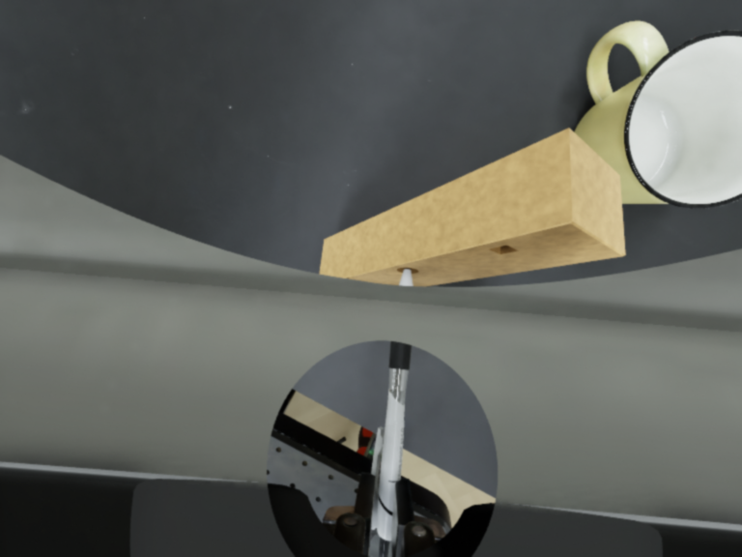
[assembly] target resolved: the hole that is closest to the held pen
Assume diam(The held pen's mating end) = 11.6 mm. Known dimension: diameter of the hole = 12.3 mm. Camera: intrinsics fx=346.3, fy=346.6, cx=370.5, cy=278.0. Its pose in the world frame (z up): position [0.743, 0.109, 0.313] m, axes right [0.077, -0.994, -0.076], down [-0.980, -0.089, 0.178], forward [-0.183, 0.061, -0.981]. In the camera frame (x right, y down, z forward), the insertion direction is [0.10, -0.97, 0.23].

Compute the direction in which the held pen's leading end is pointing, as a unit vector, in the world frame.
[0.92, 0.00, -0.39]
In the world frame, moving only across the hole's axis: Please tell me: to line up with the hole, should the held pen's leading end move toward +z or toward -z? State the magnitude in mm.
Can't tell exactly from this view: somewhere between 11.0 mm -z and 1.0 mm -z. I'd look again from closer, or from another side.
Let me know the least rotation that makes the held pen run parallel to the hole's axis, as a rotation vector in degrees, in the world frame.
[0, 1, 0]
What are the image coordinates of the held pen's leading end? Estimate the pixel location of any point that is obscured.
(407, 269)
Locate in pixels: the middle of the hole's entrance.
(407, 270)
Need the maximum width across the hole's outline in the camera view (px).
22 px
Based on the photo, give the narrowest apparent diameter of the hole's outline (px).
6 px
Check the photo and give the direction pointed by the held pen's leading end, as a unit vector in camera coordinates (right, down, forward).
[0.10, -0.97, 0.21]
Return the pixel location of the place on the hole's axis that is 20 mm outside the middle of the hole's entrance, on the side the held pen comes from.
(404, 305)
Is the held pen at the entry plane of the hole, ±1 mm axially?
yes
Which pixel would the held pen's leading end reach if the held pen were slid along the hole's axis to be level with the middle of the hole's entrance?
(407, 269)
